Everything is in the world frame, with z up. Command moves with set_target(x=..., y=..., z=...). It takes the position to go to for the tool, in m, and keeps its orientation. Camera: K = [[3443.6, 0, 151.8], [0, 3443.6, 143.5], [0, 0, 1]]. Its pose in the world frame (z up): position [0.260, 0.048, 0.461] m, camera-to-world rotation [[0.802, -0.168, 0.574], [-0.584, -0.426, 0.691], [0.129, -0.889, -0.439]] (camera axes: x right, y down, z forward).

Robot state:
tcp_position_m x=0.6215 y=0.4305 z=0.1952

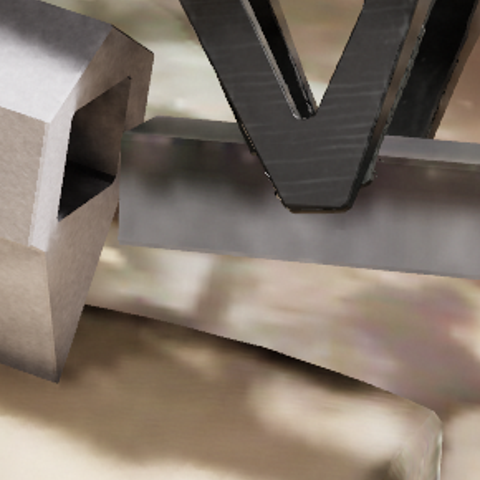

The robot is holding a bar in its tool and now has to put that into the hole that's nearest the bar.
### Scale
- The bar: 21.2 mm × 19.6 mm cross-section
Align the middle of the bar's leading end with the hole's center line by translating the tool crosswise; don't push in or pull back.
set_target(x=0.6261, y=0.4329, z=0.1953)
